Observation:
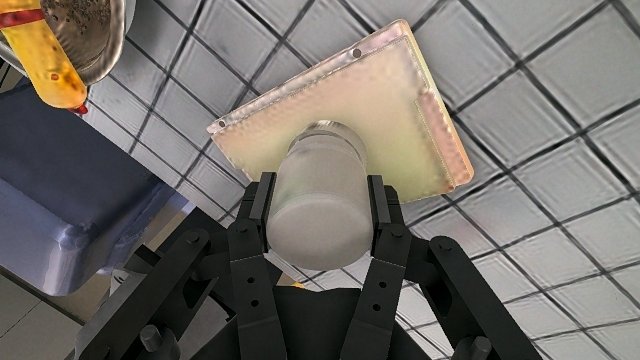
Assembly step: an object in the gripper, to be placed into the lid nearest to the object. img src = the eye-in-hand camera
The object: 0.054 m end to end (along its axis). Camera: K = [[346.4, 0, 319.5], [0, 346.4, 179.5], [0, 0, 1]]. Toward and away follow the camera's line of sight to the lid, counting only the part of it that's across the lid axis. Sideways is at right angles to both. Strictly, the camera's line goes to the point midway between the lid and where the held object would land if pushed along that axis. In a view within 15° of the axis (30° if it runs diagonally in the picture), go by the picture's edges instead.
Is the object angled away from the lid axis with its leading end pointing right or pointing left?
Left
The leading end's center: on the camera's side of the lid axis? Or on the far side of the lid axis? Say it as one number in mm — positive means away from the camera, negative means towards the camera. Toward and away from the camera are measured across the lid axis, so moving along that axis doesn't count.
-4.3
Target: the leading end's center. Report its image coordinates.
(322, 167)
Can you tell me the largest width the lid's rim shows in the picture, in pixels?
73
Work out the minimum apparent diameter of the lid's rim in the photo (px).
57
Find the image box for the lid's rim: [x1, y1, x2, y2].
[290, 133, 359, 194]
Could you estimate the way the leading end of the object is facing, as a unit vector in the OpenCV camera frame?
[0.03, -0.61, 0.79]
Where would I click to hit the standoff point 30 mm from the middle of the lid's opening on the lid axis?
(306, 197)
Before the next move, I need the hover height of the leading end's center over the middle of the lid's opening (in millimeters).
7.5
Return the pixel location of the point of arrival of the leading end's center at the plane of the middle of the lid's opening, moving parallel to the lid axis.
(326, 160)
